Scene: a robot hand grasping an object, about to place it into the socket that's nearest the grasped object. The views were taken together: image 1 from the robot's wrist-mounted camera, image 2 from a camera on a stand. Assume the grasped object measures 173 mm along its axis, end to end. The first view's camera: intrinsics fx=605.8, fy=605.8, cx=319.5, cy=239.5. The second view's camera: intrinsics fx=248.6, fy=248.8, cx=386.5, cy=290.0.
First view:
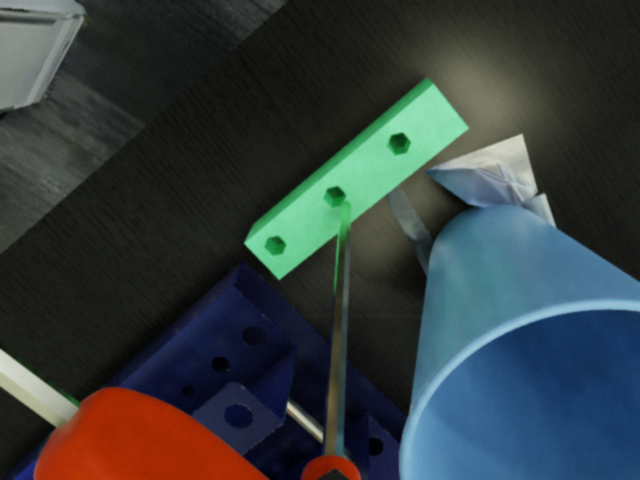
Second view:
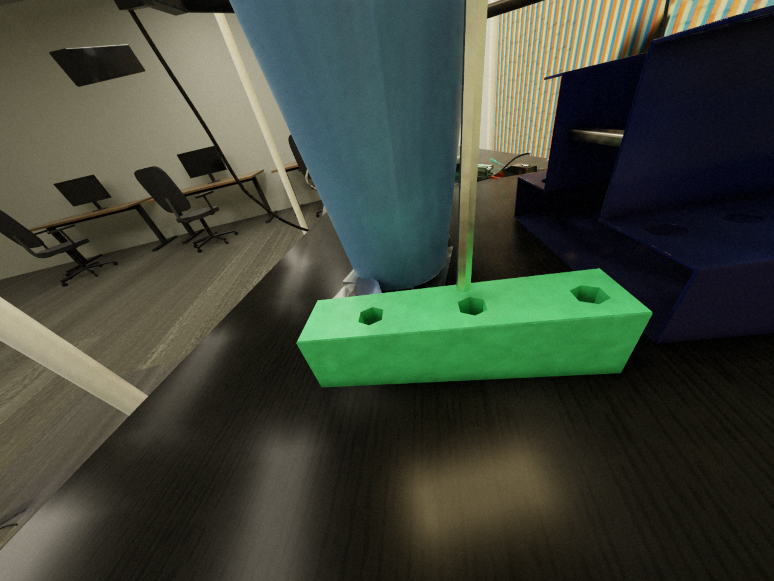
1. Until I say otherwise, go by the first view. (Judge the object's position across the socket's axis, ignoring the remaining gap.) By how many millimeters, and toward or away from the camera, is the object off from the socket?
1.8 mm away from the camera.
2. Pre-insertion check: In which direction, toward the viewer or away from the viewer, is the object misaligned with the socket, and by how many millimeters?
Away from the viewer, 1.8 mm
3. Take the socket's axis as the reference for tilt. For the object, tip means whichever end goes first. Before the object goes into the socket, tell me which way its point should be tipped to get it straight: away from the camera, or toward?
Away
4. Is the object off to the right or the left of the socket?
It's off to the right.
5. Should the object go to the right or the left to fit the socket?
It should go to the left.
